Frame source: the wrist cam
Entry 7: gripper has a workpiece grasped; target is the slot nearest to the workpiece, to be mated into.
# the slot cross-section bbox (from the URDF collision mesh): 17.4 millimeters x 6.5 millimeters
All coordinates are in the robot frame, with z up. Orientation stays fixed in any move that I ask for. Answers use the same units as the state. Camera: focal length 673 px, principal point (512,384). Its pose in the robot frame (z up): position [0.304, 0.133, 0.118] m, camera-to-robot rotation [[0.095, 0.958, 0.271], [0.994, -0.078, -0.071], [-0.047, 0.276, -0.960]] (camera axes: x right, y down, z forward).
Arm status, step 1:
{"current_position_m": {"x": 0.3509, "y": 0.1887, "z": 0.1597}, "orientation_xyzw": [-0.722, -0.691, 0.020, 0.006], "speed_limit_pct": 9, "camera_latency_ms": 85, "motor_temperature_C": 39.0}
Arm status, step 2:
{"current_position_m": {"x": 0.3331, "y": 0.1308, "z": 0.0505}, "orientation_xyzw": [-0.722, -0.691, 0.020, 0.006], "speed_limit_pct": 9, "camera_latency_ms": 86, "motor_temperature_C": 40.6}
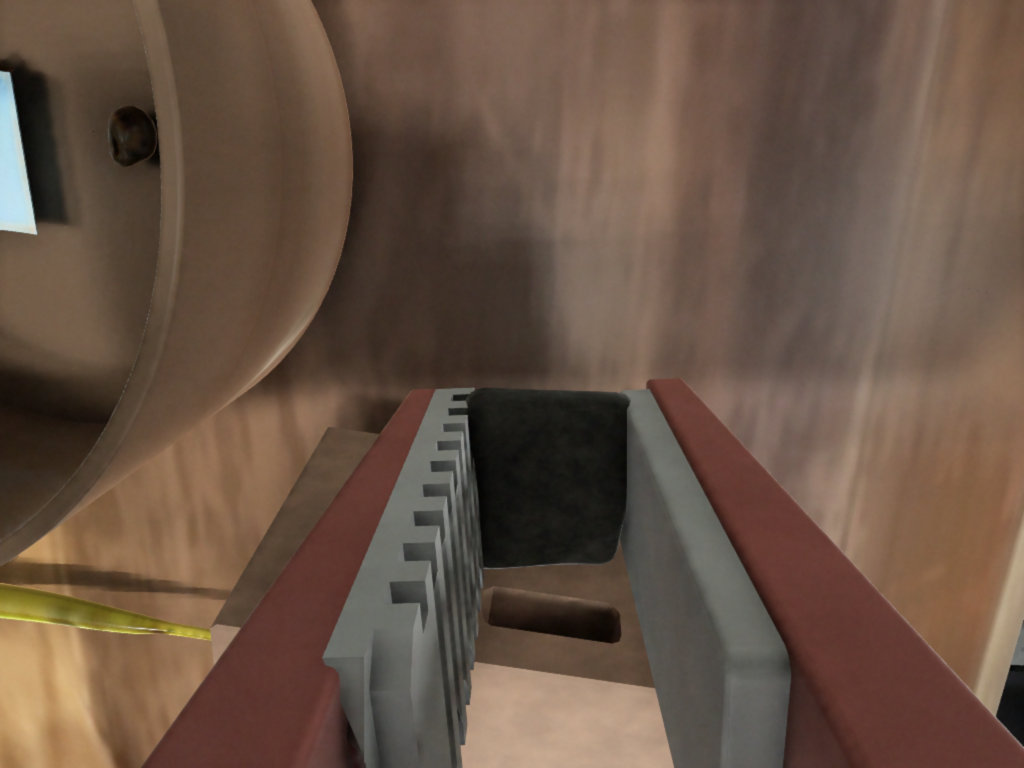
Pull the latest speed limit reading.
9%
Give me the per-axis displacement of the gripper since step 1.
{"x": -0.0178, "y": -0.0579, "z": -0.1092}
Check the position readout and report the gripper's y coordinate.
0.1308 m
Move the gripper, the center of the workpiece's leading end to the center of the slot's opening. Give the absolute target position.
{"x": 0.3435, "y": 0.1308, "z": 0.0459}
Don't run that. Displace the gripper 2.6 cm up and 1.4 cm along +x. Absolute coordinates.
{"x": 0.3471, "y": 0.1308, "z": 0.0765}
